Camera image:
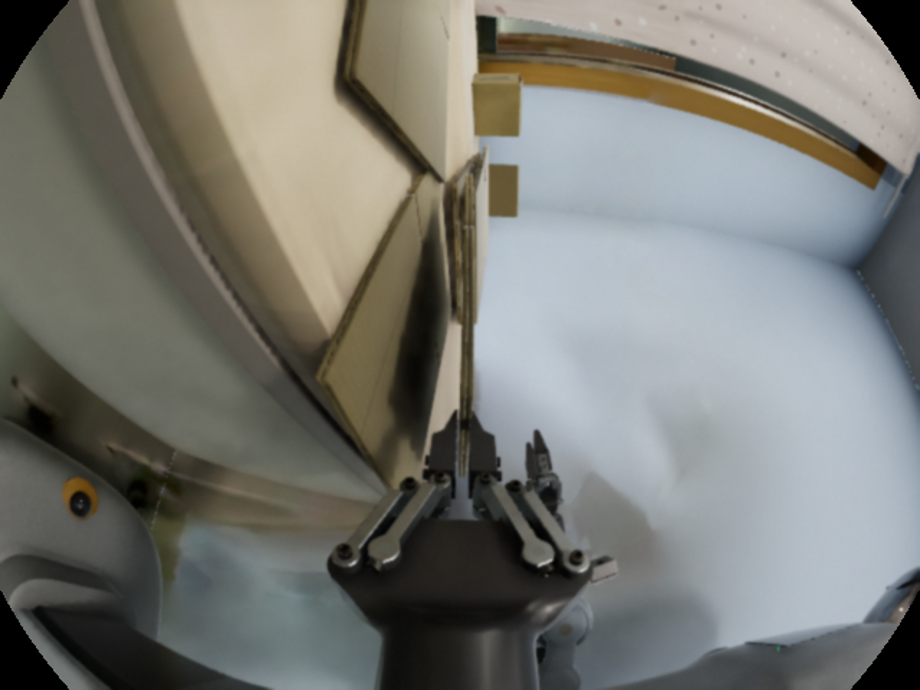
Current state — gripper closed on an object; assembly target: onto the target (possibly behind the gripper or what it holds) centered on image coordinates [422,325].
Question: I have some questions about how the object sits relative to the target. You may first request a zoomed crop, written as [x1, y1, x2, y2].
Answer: [60, 50, 630, 620]
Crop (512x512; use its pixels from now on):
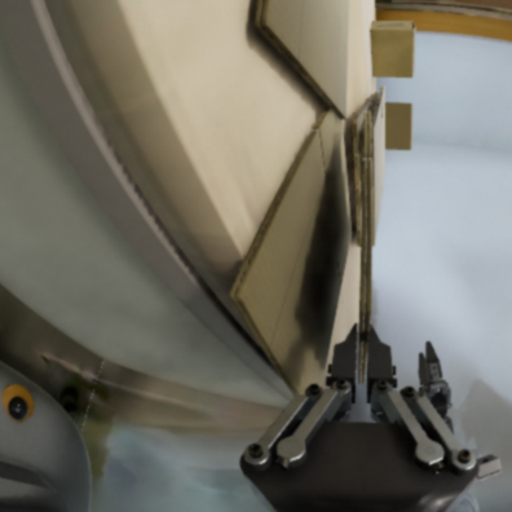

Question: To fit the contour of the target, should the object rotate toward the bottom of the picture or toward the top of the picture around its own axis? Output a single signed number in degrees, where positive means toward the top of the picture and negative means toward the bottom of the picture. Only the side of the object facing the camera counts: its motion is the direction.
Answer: +7

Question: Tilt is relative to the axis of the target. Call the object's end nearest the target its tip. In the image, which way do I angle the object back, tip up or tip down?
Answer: Tip up

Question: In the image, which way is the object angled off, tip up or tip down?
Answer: Tip down

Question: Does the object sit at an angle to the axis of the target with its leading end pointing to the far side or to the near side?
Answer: near side

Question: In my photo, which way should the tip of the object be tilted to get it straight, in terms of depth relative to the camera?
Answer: Away from the camera

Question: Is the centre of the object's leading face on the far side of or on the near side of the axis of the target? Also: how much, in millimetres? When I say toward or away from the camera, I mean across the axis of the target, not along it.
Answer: Hard to tell from this view: probably between 12.0 mm to the near side and 11.0 mm to the far side. I'd look again from closer, or from another side.

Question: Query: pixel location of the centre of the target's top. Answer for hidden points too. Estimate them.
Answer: (325, 247)

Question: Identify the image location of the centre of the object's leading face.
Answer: (360, 250)

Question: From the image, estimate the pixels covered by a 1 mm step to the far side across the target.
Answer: 0.2

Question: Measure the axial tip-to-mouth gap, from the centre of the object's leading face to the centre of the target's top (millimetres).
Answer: 33.8 mm

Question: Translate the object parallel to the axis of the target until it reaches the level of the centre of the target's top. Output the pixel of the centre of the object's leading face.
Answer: (325, 248)
